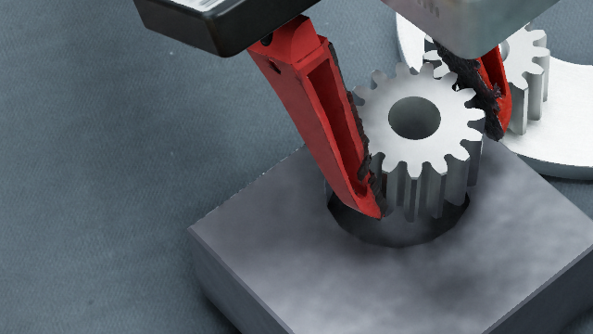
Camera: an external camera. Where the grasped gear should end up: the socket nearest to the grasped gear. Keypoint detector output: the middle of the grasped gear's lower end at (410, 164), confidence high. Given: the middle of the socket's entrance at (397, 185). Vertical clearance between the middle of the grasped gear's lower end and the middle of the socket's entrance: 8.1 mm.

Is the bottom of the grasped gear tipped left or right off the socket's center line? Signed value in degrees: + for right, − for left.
-4
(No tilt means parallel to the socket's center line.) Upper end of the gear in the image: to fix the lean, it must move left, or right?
left
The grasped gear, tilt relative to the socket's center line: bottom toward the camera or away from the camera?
away
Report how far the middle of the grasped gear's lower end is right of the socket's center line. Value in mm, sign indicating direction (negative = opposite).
+4.4
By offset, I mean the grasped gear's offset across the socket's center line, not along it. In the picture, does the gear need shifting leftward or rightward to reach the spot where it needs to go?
It needs shifting leftward.
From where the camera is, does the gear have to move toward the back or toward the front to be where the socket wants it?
front
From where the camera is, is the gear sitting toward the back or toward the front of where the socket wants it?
back
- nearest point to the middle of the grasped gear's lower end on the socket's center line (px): (396, 170)
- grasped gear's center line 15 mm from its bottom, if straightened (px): (409, 135)
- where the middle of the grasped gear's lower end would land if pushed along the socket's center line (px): (411, 179)
